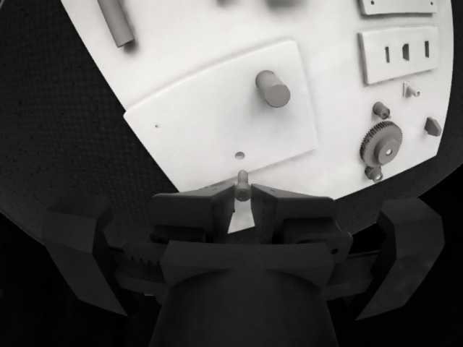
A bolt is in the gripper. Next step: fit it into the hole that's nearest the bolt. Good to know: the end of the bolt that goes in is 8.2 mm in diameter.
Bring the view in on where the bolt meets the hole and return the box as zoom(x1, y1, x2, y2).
zoom(180, 100, 280, 200)
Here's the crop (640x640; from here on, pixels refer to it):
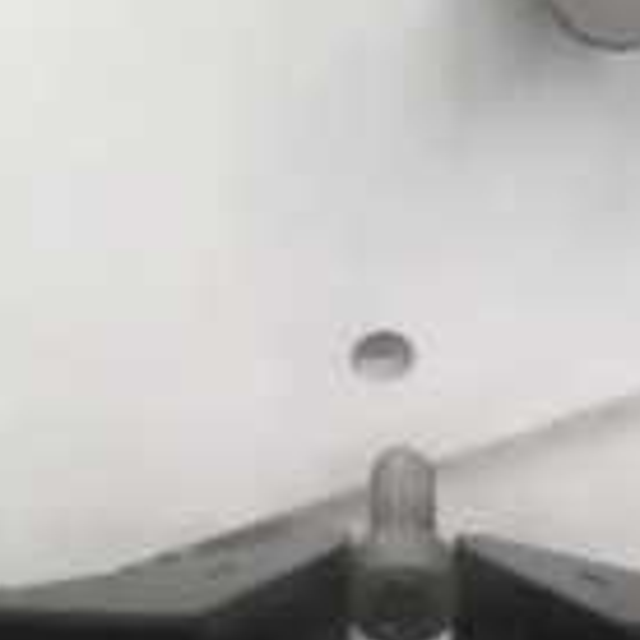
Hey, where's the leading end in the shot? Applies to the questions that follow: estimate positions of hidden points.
(402, 472)
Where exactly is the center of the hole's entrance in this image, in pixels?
(382, 358)
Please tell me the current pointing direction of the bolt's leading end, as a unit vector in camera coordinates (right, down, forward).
[0.05, -0.55, 0.84]
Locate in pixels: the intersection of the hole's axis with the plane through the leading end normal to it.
(399, 462)
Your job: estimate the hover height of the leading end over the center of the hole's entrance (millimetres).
23.3
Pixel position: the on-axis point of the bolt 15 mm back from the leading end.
(402, 539)
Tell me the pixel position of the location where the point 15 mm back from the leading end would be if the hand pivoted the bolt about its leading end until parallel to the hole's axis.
(415, 551)
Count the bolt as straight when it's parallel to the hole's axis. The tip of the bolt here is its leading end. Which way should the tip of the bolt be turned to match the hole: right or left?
Left
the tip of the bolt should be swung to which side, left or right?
left
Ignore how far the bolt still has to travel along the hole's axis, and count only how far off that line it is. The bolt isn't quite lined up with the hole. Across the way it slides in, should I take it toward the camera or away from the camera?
toward
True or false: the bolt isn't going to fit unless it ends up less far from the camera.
True
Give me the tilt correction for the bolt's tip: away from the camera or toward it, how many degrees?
Toward the camera, 8°
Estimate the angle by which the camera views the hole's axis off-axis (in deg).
36
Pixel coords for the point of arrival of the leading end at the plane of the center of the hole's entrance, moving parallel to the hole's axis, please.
(385, 368)
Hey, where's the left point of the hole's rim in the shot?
(351, 363)
